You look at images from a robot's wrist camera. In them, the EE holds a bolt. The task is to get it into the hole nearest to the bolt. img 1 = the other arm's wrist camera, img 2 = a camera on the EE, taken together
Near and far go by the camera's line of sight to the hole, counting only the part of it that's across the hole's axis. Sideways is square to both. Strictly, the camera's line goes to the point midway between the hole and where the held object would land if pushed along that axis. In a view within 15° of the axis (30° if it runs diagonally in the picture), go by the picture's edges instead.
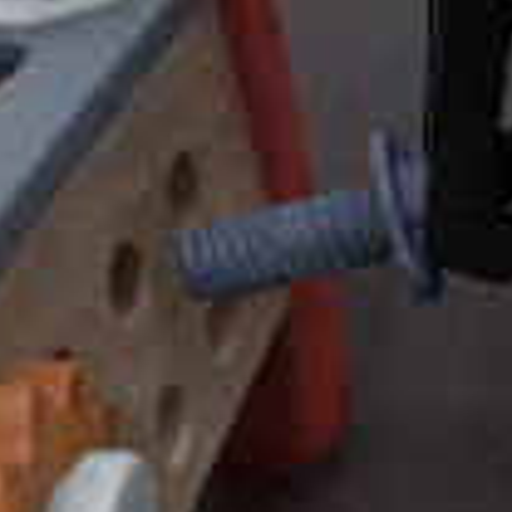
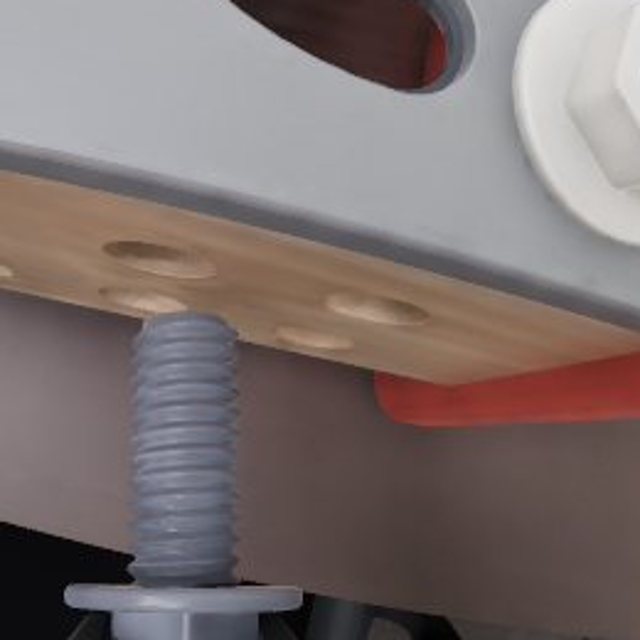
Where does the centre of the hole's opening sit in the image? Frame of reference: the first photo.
(128, 285)
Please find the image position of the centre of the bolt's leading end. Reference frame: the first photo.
(186, 267)
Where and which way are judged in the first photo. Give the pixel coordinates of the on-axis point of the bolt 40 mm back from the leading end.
(407, 213)
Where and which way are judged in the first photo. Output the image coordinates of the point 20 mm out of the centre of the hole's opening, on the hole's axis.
(238, 279)
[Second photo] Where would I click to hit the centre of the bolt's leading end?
(189, 324)
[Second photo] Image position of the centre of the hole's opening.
(159, 260)
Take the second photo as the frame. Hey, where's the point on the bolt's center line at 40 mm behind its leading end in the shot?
(186, 597)
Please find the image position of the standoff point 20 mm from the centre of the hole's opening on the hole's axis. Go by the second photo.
(131, 390)
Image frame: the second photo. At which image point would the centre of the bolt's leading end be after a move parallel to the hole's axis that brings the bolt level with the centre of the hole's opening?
(200, 270)
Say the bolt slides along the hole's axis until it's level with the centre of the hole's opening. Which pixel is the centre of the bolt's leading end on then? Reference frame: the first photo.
(141, 270)
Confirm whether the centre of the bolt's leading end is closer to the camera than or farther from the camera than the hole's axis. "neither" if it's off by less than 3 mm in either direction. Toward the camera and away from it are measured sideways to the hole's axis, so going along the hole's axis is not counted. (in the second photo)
neither
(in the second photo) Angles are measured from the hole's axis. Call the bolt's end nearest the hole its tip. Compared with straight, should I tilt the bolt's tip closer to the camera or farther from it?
Closer to the camera.
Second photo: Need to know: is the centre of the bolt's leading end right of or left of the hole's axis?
right
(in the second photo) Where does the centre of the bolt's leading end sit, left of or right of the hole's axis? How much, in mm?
right, 6.4 mm
